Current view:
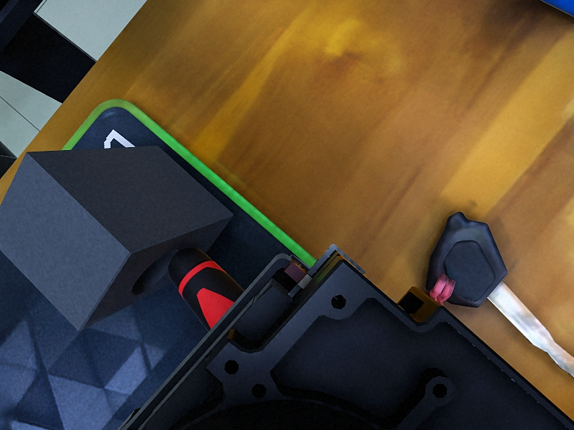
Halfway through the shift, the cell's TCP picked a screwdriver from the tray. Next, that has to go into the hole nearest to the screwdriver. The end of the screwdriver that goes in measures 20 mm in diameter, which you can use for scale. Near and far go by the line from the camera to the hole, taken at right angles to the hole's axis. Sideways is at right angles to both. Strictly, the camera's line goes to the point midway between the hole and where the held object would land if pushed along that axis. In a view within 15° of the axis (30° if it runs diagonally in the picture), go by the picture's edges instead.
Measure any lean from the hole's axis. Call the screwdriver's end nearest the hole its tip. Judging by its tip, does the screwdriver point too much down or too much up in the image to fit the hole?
up
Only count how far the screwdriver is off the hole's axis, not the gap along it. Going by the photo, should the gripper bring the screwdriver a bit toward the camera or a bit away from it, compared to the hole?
A bit toward the camera, 3.9 mm.
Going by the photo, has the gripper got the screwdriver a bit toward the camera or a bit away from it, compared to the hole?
A bit away from the camera, 3.9 mm.
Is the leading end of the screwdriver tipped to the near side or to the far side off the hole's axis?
Far side
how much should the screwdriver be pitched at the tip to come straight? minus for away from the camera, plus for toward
+13°
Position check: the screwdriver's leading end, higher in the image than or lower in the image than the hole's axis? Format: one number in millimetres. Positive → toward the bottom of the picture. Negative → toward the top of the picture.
-10.7
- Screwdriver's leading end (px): (179, 256)
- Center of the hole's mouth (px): (155, 272)
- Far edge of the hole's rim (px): (162, 277)
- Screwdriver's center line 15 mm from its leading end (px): (201, 281)
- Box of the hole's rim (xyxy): [131, 249, 178, 295]
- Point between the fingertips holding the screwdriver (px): (284, 359)
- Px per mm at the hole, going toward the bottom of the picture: 2.7
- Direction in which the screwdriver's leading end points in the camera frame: [-0.67, -0.63, 0.39]
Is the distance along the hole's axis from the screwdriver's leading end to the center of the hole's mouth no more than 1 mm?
Yes
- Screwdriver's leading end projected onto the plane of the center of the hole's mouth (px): (177, 254)
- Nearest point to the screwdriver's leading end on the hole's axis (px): (157, 273)
